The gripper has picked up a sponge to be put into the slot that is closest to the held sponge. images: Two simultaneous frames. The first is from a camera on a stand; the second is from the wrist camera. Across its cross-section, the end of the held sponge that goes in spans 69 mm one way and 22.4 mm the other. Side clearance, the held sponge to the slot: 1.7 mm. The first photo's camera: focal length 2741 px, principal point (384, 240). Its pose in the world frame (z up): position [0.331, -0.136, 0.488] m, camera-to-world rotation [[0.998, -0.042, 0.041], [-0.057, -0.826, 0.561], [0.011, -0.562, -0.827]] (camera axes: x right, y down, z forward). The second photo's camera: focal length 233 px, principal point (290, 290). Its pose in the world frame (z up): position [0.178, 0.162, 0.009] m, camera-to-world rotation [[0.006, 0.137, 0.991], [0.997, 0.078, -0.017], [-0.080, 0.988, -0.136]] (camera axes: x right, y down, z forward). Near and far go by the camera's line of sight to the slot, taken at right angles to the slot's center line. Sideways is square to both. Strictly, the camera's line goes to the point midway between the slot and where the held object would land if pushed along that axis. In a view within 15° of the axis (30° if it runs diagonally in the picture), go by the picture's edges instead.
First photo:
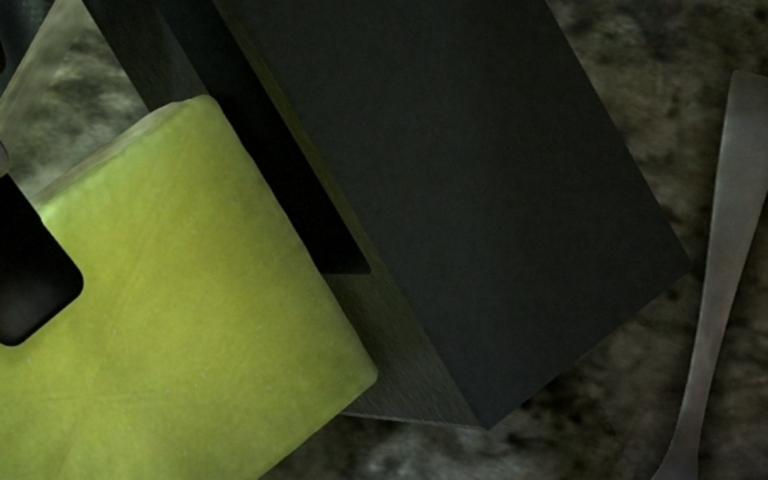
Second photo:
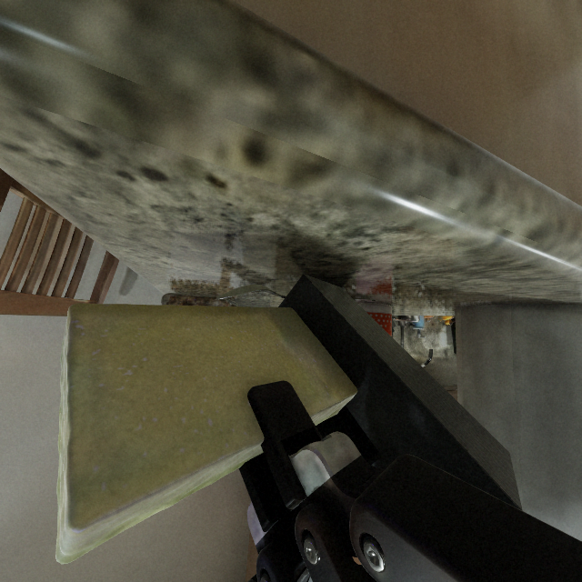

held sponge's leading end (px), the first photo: (276, 237)
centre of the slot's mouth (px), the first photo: (253, 120)
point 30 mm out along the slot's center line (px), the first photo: (134, 204)
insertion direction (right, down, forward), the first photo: [0.74, -0.55, 0.38]
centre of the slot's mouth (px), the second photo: (323, 406)
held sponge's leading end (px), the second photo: (313, 355)
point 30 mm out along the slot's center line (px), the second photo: (292, 419)
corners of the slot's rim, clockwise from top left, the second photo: (302, 345), (381, 456), (348, 481), (281, 370)
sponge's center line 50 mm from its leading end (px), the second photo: (249, 368)
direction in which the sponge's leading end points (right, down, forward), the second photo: [0.69, 0.07, 0.72]
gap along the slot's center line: 2.2 mm
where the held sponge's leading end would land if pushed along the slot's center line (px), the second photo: (314, 354)
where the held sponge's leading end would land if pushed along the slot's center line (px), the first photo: (284, 231)

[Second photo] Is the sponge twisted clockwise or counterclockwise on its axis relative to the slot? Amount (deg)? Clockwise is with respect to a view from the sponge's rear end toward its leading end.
counterclockwise, 1 deg

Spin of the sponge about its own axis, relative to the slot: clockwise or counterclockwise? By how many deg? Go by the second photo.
counterclockwise, 1 deg

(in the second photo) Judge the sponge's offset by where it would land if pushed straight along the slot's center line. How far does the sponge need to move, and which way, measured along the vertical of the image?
30.3 mm toward the bottom

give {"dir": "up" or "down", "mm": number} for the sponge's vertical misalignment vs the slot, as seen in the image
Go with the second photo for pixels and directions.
{"dir": "up", "mm": 30.3}

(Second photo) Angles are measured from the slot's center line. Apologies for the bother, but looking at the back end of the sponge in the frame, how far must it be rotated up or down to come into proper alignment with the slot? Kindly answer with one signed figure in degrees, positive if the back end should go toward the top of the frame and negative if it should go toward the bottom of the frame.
+3°

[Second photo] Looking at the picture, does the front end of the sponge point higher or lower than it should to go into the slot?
higher

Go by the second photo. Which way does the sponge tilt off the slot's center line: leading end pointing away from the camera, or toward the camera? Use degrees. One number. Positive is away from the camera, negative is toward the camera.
-5

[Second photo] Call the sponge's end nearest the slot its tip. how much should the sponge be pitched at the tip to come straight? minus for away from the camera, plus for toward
-5°
